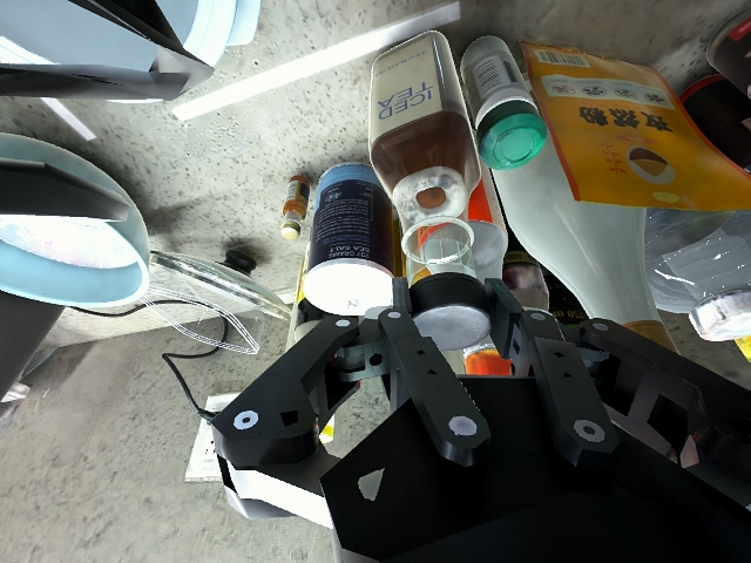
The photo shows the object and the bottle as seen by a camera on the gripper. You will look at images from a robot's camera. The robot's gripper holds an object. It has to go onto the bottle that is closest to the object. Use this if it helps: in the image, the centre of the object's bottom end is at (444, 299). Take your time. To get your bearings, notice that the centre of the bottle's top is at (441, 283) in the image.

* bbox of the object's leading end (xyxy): [404, 271, 487, 323]

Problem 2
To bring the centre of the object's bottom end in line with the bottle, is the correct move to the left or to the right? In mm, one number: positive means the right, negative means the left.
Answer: 0

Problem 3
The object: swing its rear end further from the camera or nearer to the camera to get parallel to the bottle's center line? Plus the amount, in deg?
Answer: further, 8°

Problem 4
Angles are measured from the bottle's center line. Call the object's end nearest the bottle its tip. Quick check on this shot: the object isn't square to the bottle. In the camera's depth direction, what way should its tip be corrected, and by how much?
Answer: Toward the camera, 8°
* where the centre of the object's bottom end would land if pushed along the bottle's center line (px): (442, 282)
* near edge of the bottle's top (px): (439, 262)
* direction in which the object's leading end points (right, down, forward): [0.03, -0.73, 0.68]
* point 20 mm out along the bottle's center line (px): (446, 317)
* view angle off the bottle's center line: 56°
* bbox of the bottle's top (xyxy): [407, 261, 477, 301]
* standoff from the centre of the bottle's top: 10 mm
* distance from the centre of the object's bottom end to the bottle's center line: 0 mm
